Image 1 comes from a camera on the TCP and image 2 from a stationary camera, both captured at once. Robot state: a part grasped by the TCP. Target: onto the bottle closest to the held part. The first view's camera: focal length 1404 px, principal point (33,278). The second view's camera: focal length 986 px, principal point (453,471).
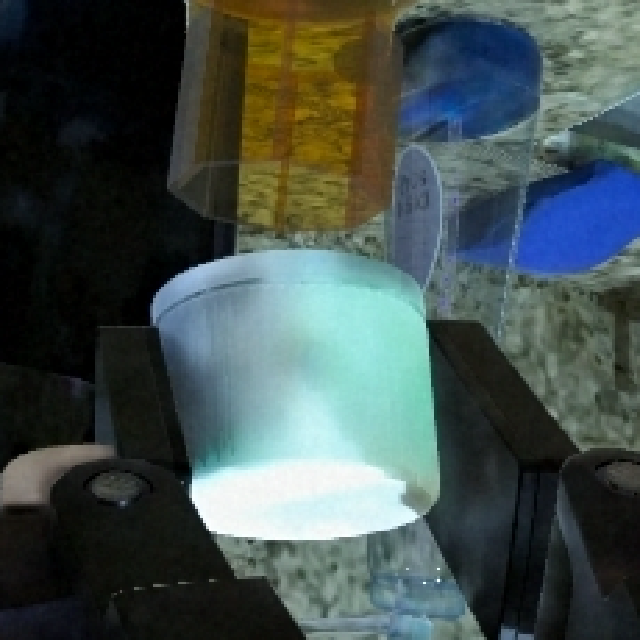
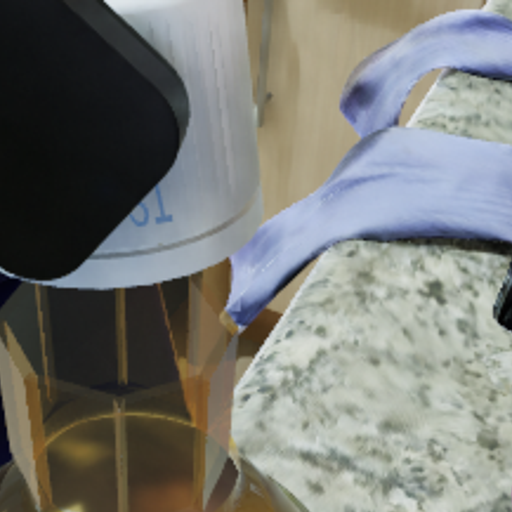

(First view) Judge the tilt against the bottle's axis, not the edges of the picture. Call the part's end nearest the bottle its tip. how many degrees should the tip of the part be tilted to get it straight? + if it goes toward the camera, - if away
+8.7°

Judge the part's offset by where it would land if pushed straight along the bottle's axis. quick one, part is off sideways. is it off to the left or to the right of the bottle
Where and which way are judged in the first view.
to the right

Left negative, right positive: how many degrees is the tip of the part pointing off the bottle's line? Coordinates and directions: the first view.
-7.1°

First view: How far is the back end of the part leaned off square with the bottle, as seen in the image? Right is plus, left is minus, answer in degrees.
7.1°

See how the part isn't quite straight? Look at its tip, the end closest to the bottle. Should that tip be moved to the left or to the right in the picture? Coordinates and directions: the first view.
Right
